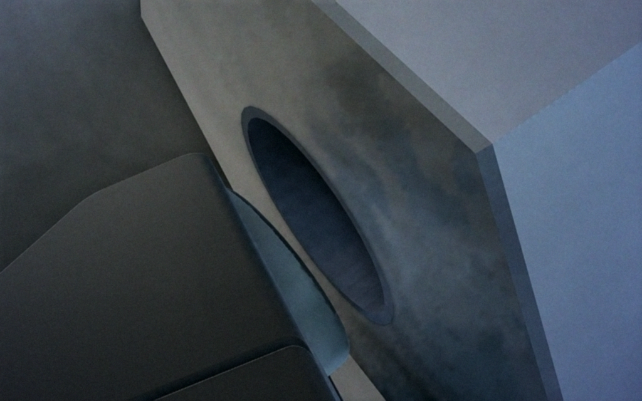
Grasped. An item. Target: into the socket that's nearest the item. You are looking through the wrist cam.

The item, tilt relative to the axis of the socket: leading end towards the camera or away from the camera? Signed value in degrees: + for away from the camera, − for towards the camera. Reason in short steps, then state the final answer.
If it were straight, the item would be seen about 81° from end-on
It's seen about 79° from end-on
Its back end leans 81 - 79 = 2° towards the camera, so its leading end points away from the camera
So: 2
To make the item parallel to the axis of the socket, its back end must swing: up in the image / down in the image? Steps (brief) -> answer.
Leading end at (284, 270)
10 mm back along its center line: (191, 341)
If it were straight, that would be at (187, 335)
The difference has a component of 7.5 px down in the image
At about 11.82 px/mm, that's 7.5 / 11.82 = 0.6 mm
Its back end leans asin(0.6 / 10) = 3° that way, so its leading end points up in the image
So: up
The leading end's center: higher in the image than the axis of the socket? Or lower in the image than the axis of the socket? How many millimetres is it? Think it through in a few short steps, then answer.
Leading end at (284, 270), socket at (312, 217)
Gap along the axis ≈ 4.8 mm
Pushed straight in, it lands at (327, 240)
Its miss has a component of 27.4 px down in the image
Scale that way ≈ 11.07 px/mm
Offset = 27.4 / 11.07 = 2.5 mm
So: lower, 2.5 mm
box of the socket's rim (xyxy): [247, 118, 383, 313]
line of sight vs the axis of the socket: 77°
